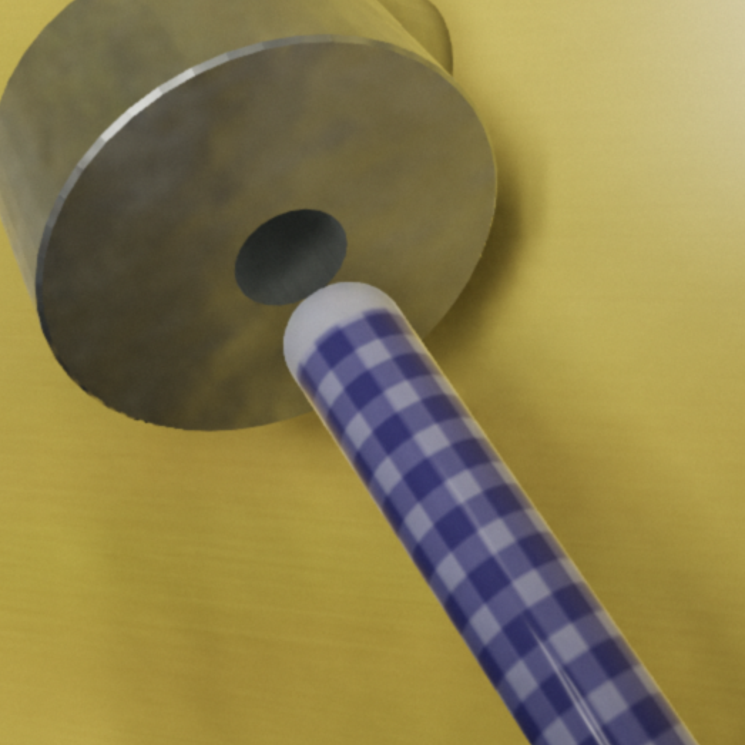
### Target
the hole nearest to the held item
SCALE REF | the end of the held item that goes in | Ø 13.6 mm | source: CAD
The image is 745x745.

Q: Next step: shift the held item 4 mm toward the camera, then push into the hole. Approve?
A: No. That move goes the wrong way. Swing the held item's tail end 9° toward the camera, pivoting on its leading end. Move the held item 4 mm away from the camera. Then guide it straight in.
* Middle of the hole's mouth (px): (292, 258)
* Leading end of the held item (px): (320, 302)
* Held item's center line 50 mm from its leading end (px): (572, 690)
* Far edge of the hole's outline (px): (314, 293)
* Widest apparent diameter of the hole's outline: 120 px
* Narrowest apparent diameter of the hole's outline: 87 px
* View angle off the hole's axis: 44°
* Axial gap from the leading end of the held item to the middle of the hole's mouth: 12 mm
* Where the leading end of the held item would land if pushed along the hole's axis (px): (280, 239)
